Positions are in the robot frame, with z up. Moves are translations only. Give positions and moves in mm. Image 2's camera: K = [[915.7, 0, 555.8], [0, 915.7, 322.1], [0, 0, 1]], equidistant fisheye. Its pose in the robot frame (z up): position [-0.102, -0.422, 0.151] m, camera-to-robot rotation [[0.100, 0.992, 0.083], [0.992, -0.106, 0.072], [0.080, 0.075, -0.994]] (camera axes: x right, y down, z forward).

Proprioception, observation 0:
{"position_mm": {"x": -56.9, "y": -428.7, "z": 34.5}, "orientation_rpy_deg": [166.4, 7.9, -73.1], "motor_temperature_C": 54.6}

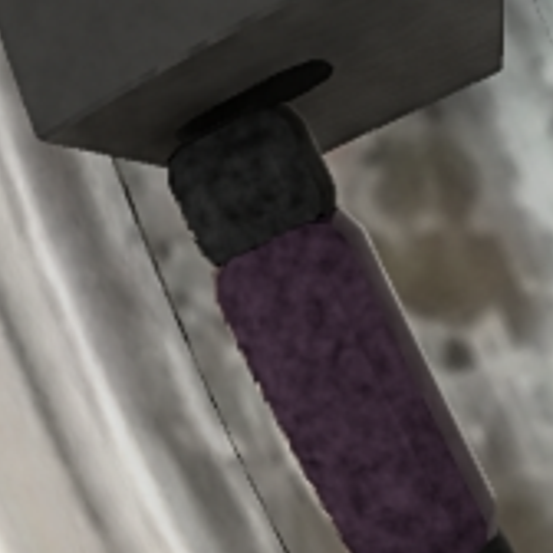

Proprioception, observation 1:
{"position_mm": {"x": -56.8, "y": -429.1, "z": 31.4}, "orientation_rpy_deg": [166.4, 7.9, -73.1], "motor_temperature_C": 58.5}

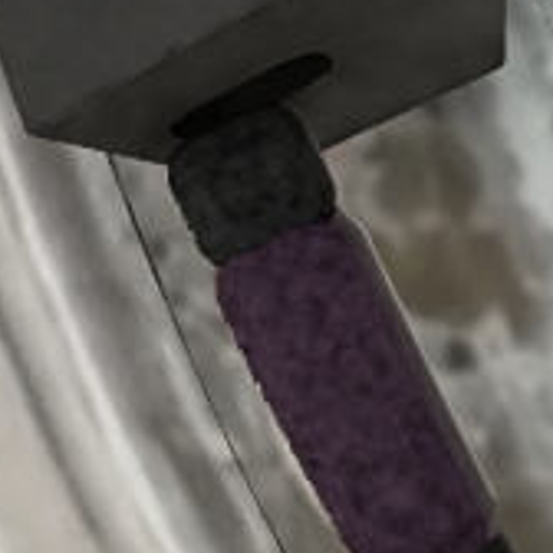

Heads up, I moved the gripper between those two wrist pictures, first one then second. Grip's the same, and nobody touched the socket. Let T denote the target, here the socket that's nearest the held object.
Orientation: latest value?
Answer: [166.4, 7.9, -73.1]
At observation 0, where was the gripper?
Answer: {"x": -56.9, "y": -428.7, "z": 34.5}
